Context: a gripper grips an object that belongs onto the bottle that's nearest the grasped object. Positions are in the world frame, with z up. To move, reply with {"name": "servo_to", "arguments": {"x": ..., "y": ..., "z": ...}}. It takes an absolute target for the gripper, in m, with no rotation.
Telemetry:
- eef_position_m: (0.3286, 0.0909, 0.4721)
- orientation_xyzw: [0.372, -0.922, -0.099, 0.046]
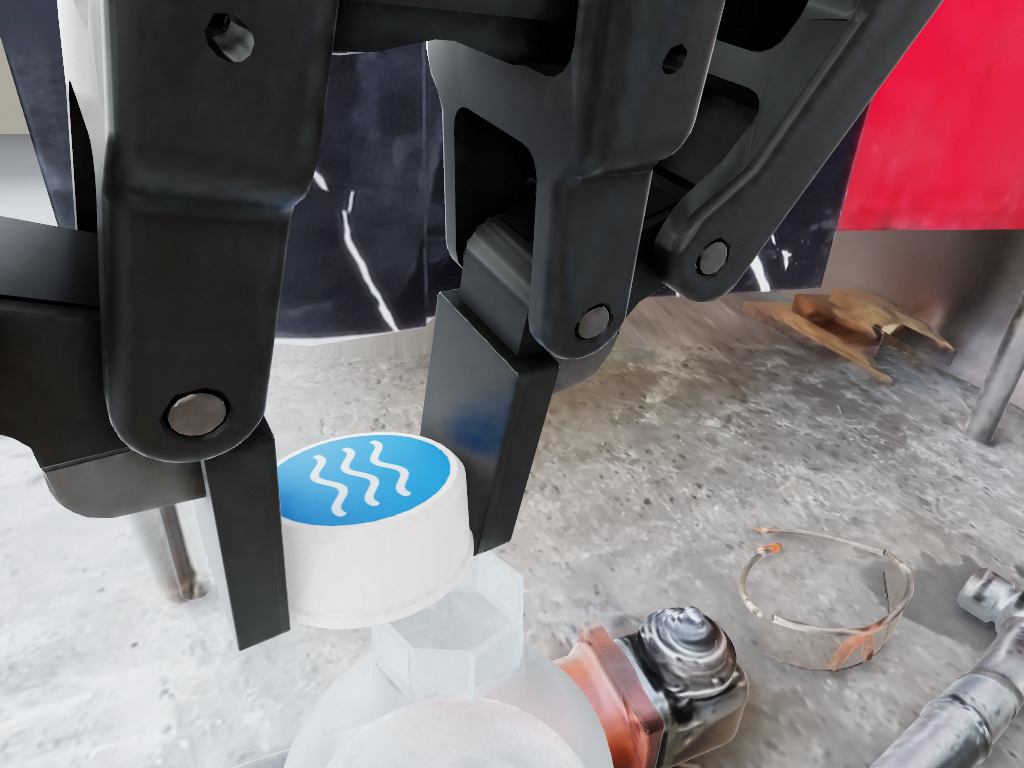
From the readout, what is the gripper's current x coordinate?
0.3286

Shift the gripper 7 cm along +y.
{"name": "servo_to", "arguments": {"x": 0.3286, "y": 0.1609, "z": 0.4721}}

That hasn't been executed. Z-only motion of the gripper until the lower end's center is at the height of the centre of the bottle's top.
{"name": "servo_to", "arguments": {"x": 0.3286, "y": 0.0909, "z": 0.4607}}
